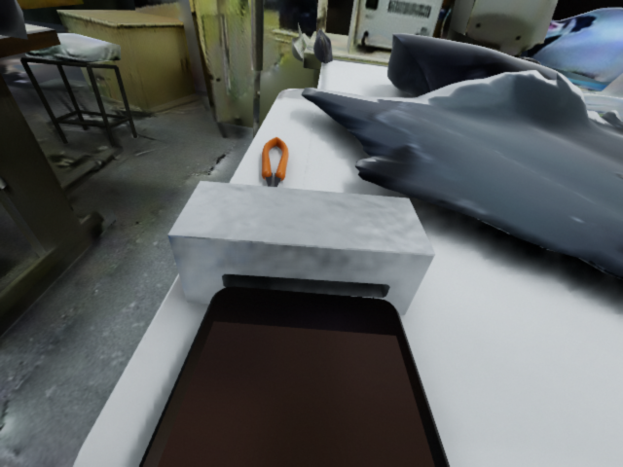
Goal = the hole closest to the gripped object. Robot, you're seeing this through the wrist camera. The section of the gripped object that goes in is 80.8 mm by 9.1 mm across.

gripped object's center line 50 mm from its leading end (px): (302, 409)
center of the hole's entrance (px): (306, 286)
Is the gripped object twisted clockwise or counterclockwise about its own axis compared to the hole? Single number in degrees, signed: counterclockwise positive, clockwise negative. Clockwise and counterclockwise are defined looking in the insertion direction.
0
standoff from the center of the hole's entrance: 10 mm
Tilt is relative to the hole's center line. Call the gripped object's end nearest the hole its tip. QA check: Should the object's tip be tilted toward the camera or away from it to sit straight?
The tip should be tilted 9° toward the camera.
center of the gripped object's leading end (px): (306, 297)
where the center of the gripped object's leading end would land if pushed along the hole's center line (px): (306, 281)
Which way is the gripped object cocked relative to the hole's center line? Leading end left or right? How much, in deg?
right, 1°
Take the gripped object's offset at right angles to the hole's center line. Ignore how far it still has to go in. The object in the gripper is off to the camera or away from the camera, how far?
To the camera, 4 mm.
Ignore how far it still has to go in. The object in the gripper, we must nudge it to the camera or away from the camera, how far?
Away from the camera, 4 mm.
